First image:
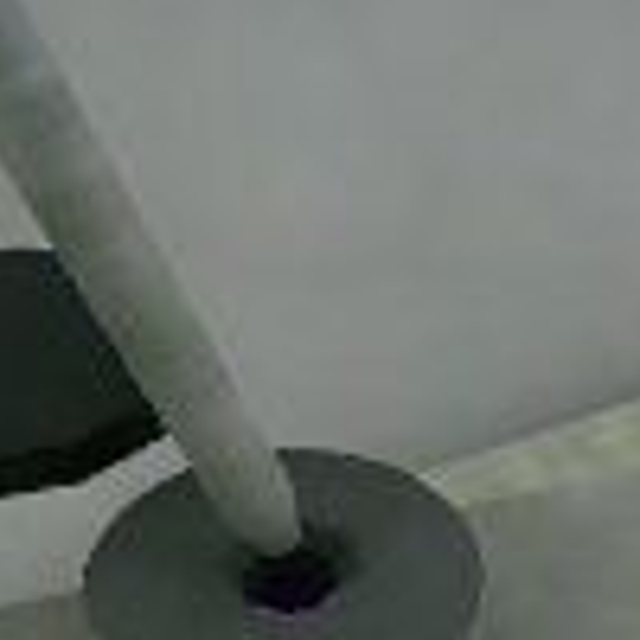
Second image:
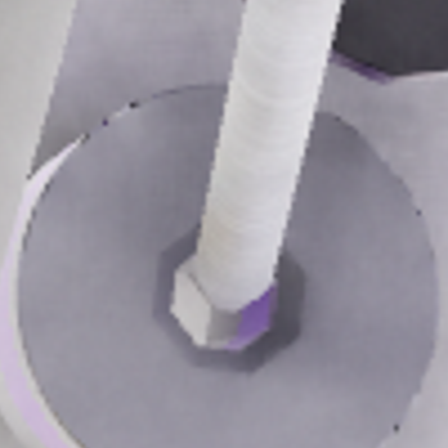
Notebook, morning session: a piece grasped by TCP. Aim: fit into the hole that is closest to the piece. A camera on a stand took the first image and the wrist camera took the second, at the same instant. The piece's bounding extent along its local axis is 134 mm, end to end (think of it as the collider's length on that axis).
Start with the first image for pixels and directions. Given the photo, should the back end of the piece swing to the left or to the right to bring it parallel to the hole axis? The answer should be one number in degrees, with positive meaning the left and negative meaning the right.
-20
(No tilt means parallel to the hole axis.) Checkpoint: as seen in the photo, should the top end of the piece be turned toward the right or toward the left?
right
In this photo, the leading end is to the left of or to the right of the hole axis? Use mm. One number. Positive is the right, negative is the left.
0
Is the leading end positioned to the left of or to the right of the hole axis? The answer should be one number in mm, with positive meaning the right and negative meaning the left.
0
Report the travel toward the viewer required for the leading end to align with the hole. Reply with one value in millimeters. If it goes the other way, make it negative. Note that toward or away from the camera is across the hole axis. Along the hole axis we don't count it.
0
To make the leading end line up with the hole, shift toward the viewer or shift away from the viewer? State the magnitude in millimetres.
0 mm
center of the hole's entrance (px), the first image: [289, 564]
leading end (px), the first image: [283, 545]
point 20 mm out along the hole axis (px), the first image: [262, 311]
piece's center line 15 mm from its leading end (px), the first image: [176, 364]
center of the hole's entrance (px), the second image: [229, 295]
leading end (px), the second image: [228, 293]
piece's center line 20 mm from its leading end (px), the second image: [258, 157]
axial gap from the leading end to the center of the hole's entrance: 2 mm
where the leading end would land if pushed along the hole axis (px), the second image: [221, 295]
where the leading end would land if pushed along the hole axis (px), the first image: [286, 569]
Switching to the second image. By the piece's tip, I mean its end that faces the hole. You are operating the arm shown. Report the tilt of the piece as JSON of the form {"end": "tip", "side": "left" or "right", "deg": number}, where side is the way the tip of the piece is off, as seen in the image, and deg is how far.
{"end": "tip", "side": "right", "deg": 4}
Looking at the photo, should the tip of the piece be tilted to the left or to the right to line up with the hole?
To the left.
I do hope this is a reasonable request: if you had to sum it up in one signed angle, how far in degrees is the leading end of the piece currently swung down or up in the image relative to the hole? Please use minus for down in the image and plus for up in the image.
-20°
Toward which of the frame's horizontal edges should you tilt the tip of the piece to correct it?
Toward the top edge
